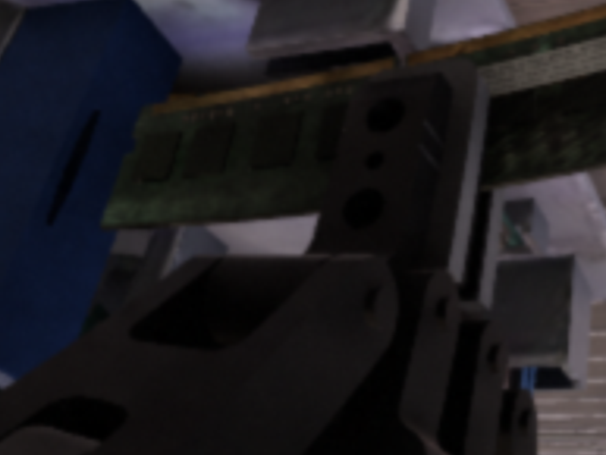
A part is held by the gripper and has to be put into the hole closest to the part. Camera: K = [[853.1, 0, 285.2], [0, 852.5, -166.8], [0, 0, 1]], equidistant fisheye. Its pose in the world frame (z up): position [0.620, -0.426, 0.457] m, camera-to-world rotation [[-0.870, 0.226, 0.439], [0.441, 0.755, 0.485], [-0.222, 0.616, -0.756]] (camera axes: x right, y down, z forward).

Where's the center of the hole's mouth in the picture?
[74, 164]

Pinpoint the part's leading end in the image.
[123, 166]

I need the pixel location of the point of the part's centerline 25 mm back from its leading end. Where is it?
[221, 154]

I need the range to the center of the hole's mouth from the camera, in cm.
19.1 cm

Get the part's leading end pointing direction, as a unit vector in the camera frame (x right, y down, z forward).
[-0.85, 0.31, 0.43]

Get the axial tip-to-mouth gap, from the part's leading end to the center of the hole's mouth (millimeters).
14

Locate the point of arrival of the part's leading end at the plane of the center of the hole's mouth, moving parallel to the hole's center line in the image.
[74, 165]

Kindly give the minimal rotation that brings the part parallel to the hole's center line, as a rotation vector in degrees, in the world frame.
[0, 3, -4]

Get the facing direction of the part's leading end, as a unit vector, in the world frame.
[1.00, 0.07, 0.05]

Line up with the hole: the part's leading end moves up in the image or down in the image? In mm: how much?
0 mm

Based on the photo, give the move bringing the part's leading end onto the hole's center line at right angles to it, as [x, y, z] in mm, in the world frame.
[0.0, -0.1, -0.3]

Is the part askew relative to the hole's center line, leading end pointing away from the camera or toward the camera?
away
